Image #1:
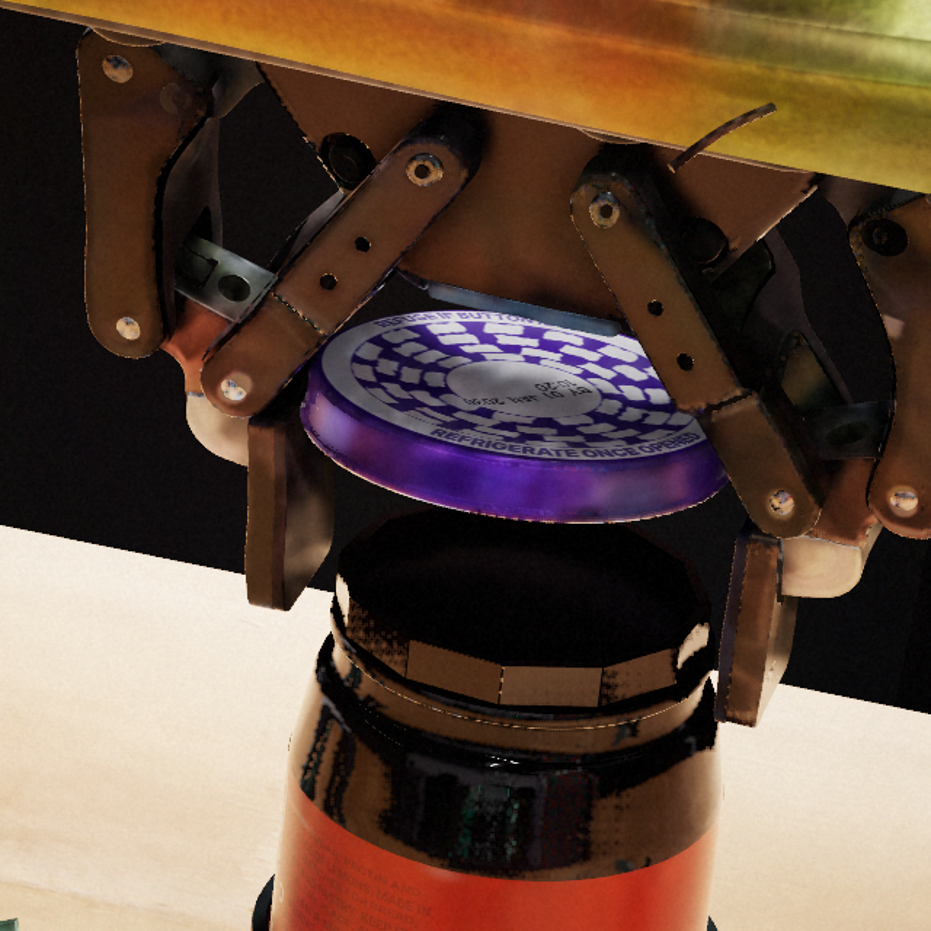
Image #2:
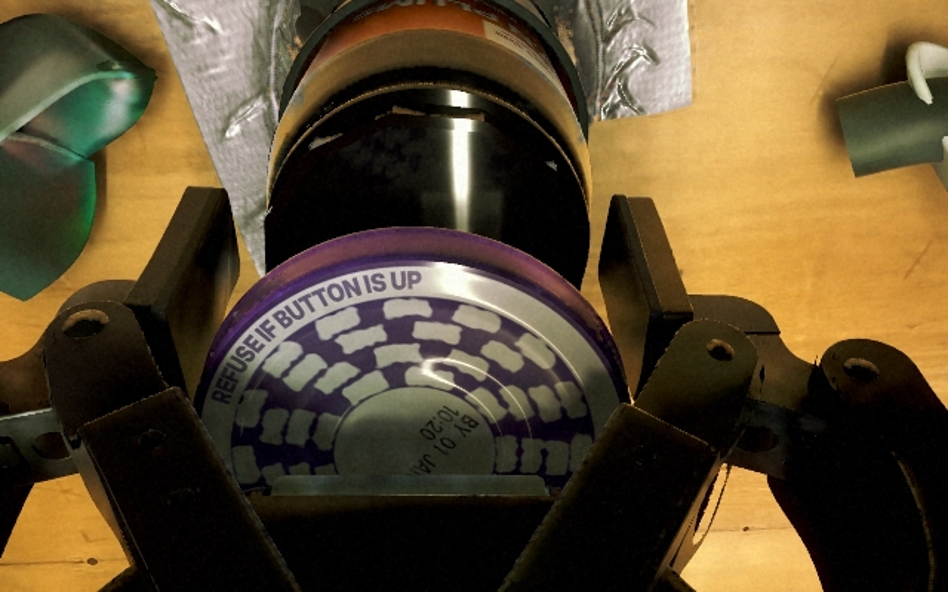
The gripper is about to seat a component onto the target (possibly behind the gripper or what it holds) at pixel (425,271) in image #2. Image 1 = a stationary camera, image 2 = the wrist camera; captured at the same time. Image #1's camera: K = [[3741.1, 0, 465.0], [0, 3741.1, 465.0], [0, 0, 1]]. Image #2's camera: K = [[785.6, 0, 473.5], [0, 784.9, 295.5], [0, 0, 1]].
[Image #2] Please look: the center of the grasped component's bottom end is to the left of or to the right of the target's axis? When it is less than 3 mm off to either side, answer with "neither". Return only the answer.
neither
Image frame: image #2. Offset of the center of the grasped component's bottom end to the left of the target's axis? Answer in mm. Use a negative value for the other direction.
0
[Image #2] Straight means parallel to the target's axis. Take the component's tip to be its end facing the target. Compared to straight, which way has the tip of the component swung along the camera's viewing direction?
Away from the camera
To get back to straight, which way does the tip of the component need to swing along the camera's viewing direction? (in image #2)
Toward the camera
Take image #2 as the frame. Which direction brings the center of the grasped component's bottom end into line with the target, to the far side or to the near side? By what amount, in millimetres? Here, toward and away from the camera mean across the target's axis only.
12 mm to the near side
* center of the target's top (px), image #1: (525,578)
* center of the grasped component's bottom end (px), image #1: (517,437)
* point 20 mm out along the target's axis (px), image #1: (538,465)
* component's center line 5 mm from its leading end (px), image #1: (521,407)
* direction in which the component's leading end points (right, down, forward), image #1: [-0.12, 0.92, 0.37]
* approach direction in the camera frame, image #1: [-0.10, 0.90, 0.43]
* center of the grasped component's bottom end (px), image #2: (416,423)
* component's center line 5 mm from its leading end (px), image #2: (415,442)
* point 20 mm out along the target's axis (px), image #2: (423,329)
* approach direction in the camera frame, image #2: [-0.03, -0.50, 0.87]
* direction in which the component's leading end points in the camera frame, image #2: [-0.03, -0.43, 0.90]
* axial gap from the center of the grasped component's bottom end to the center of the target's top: 29 mm
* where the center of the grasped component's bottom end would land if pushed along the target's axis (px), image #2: (421,325)
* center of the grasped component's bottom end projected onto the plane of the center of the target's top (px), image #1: (498,607)
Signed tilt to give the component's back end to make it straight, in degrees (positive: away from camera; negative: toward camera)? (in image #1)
-4°
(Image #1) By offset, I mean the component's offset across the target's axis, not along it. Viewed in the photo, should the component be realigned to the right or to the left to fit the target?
Right
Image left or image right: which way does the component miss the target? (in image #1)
Image left
